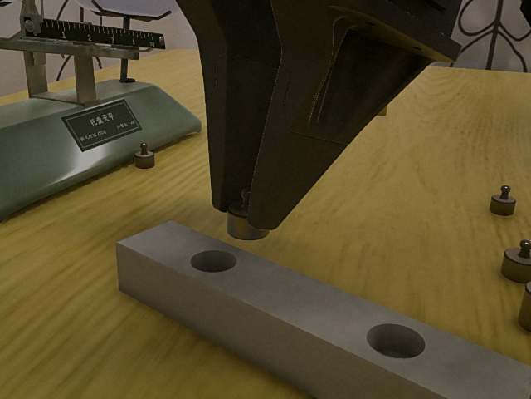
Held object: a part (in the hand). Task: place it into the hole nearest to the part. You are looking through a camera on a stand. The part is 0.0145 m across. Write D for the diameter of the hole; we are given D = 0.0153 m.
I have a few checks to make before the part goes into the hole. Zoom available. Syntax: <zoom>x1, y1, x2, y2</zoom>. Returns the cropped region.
<zoom>160, 120, 370, 330</zoom>
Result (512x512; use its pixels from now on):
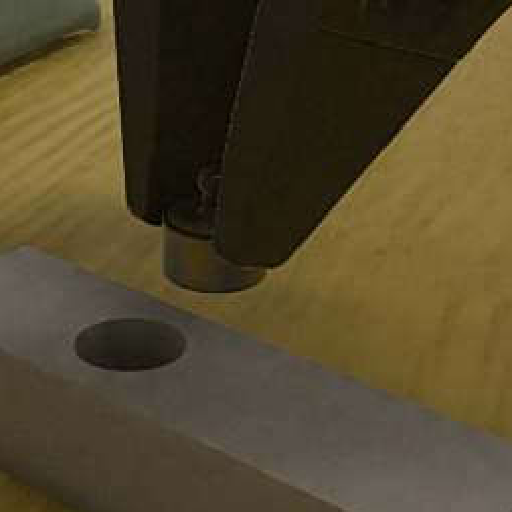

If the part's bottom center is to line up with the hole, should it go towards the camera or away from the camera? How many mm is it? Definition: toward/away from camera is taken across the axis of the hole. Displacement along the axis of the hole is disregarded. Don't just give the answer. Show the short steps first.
Bottom at [215, 271], hole at [130, 343]
Gap along the axis ≈ 8.1 mm
Pushed straight in, it lands at [214, 324]
Its miss has a component of 20.0 px away from the camera
Scale that way ≈ 3.42 px/mm
Offset = 20.0 / 3.42 = 5.8 mm
So: towards, 5.8 mm

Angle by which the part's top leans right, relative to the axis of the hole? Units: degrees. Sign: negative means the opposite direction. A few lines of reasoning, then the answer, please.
Bottom at [215, 271]
10 mm back along its center line: [216, 205]
If it were straight, that would be at [216, 204]
The difference has a component of 0.1 px right
At about 7.43 px/mm, that's 0.1 / 7.43 = 0.0 mm
Its top leans asin(0.0 / 10) = 0° that way
So: 0
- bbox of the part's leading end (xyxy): [162, 249, 267, 296]
